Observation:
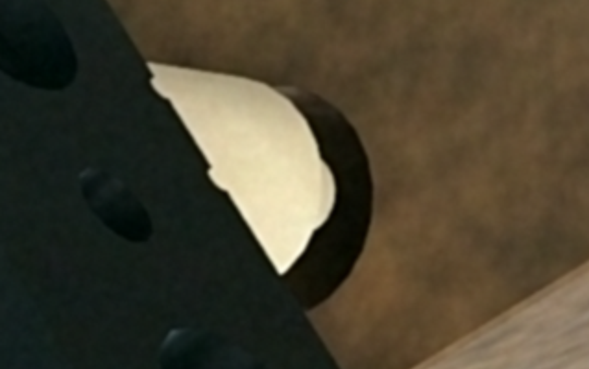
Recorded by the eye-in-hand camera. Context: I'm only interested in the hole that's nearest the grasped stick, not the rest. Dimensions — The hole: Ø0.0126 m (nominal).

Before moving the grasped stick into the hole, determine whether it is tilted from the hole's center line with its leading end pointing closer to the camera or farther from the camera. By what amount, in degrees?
0 degrees
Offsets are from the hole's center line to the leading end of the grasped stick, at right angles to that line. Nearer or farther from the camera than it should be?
nearer
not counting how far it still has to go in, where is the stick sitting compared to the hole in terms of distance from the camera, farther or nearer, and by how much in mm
nearer, 2.9 mm
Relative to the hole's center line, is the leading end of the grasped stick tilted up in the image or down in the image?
Up
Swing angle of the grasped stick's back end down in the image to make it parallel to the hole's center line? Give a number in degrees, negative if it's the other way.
-3
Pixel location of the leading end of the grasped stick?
(305, 193)
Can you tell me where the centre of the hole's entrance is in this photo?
(273, 203)
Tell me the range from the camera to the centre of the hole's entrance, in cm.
14.2 cm
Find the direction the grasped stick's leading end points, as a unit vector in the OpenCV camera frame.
[0.62, 0.11, 0.78]
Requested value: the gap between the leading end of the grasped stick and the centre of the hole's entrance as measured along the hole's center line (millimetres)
1.4 mm
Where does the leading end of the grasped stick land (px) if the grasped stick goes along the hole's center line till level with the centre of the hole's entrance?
(319, 196)
